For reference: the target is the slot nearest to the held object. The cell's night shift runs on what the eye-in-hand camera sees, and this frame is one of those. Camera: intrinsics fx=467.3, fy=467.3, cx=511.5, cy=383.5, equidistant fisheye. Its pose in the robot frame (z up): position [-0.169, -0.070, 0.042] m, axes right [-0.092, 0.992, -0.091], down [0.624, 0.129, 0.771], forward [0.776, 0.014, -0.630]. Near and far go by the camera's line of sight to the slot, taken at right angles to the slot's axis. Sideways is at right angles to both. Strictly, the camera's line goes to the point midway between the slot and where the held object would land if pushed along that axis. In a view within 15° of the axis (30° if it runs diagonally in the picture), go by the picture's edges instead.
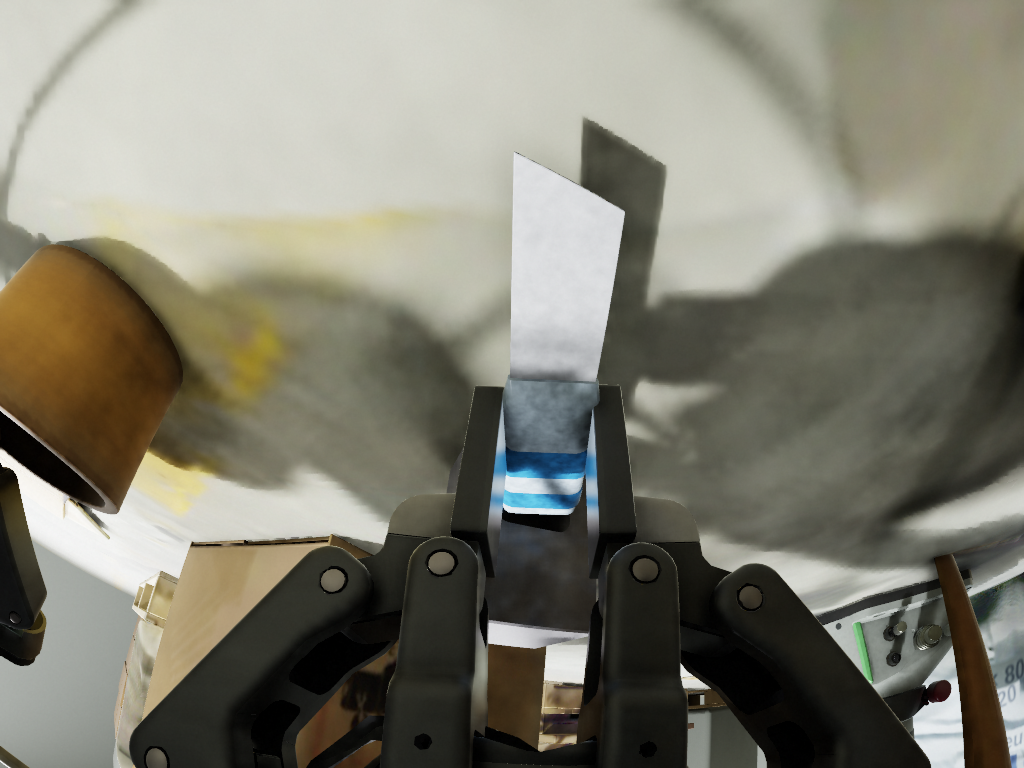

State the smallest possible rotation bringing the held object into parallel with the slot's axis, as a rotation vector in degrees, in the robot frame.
[2, 6, -20]
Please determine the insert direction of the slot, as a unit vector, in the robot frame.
[0.97, -0.26, 0.00]
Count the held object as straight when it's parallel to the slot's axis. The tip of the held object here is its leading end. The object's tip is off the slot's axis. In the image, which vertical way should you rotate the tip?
Up
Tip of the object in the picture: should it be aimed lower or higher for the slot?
higher
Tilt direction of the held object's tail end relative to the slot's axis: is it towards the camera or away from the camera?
towards
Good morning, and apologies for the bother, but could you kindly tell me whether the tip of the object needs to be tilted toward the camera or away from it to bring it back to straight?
Toward
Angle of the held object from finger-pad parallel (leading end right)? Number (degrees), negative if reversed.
-3
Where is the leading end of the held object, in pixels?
(538, 508)
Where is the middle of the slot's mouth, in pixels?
(534, 513)
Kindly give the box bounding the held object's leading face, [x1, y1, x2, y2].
[505, 499, 571, 516]
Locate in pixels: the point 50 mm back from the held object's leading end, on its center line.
(552, 388)
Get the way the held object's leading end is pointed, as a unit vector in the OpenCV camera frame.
[-0.01, 0.71, 0.71]
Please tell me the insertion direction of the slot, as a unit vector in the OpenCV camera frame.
[-0.35, 0.57, 0.75]
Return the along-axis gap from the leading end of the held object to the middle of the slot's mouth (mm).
3.7 mm
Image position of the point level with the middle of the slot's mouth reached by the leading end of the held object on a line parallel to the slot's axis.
(533, 512)
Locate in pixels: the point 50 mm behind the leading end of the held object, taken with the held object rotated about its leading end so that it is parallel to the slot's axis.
(630, 422)
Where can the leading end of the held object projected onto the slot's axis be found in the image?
(539, 509)
